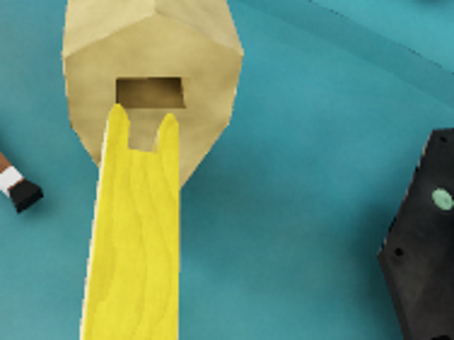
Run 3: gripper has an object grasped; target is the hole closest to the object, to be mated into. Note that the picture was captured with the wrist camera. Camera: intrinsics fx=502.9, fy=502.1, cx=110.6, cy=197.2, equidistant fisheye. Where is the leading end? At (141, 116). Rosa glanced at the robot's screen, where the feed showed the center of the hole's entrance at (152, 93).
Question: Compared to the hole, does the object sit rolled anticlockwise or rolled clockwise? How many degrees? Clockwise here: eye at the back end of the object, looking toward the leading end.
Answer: 10° clockwise
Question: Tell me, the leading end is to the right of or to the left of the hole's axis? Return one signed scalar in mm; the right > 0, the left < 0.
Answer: -3
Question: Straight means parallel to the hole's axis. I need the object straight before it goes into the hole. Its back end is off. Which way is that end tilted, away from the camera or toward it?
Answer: Toward the camera.
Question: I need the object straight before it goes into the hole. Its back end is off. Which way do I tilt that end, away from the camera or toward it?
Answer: Away from the camera.
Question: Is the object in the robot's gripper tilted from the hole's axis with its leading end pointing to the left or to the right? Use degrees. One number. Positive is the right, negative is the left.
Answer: 5
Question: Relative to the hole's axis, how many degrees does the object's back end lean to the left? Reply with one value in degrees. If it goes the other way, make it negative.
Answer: 5
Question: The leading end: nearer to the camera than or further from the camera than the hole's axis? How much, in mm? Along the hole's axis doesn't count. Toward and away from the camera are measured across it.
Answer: 8 mm nearer
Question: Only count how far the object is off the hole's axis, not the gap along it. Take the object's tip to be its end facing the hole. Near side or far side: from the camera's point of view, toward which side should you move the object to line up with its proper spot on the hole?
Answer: Far side
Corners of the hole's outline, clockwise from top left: (115, 77), (190, 77), (186, 108), (116, 109)
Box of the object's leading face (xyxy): [109, 101, 175, 131]
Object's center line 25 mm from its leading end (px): (137, 190)
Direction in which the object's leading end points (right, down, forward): [0.08, -0.80, 0.60]
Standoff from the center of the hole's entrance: 17 mm
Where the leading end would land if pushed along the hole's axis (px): (138, 74)
